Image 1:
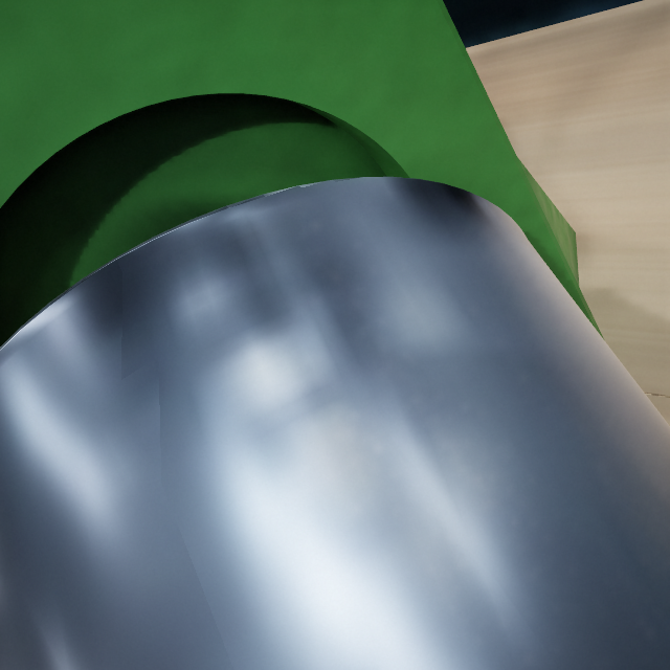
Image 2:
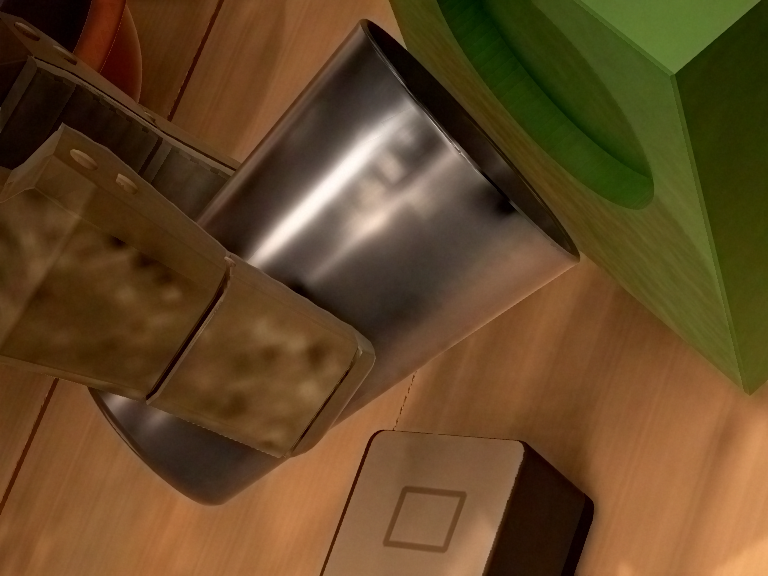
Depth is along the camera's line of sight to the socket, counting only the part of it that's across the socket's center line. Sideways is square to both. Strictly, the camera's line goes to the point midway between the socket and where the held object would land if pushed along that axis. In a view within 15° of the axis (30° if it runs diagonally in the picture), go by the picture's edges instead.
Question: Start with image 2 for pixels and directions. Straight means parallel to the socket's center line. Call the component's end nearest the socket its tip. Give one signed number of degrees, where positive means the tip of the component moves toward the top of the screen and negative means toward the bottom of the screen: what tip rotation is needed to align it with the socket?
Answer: -2

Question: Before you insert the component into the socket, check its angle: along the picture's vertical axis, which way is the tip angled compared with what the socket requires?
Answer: Up

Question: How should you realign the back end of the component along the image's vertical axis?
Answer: Tilt it up

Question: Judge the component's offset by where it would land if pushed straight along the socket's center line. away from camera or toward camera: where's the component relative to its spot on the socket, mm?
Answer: away from camera, 0.7 mm

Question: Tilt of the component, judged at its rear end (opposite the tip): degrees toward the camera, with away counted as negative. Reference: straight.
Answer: -19°

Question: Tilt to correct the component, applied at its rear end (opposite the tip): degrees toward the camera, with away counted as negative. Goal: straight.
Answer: 19°
